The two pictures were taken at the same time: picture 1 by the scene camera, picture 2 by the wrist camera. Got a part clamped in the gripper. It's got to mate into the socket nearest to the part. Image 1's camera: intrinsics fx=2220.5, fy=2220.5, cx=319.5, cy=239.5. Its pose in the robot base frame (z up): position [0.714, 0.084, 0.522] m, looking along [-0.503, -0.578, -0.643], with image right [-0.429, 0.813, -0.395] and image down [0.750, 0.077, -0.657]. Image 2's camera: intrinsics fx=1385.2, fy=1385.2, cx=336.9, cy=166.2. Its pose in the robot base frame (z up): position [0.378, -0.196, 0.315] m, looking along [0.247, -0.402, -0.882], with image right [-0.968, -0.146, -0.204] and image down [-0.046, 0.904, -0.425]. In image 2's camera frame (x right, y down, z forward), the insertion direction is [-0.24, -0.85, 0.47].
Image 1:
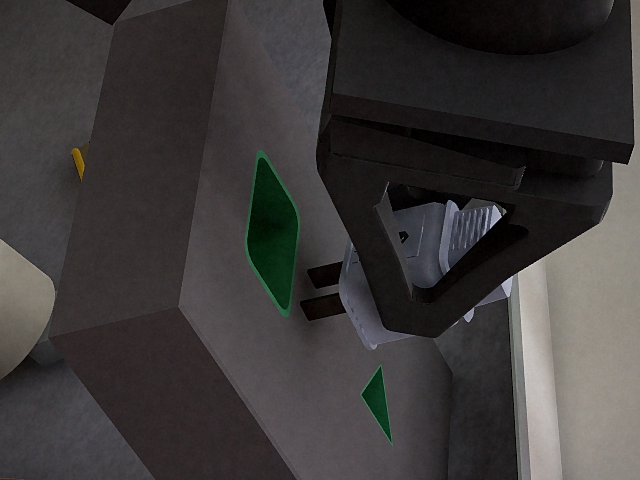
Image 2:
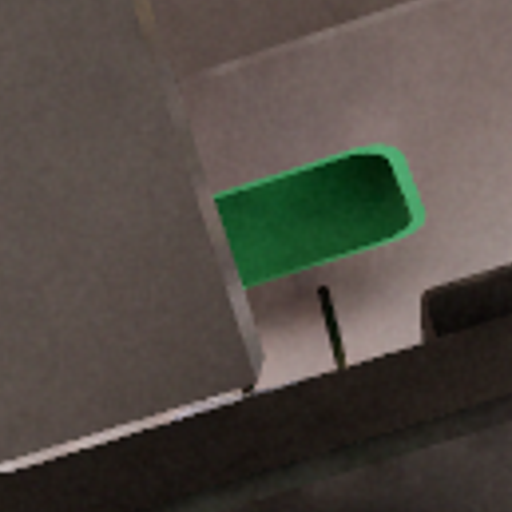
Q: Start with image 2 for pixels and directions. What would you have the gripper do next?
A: Turn the part 8° counterclockwise, as seen from its back end. Move the part 21 mm closer to the camera. Then slide it straight in.
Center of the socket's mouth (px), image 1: (273, 233)
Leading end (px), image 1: (307, 295)
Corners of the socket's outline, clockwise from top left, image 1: (259, 149), (299, 215), (287, 317), (245, 251)
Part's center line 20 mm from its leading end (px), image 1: (377, 279)
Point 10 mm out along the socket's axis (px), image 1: (308, 224)
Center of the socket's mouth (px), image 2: (262, 234)
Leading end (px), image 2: (278, 305)
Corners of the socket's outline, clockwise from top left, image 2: (89, 240), (382, 144), (417, 229), (159, 312)
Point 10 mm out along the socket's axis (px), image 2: (280, 306)
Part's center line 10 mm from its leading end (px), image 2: (294, 371)
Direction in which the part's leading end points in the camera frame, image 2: [-0.23, -0.85, 0.47]
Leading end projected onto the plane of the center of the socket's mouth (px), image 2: (277, 300)
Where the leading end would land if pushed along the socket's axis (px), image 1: (305, 295)
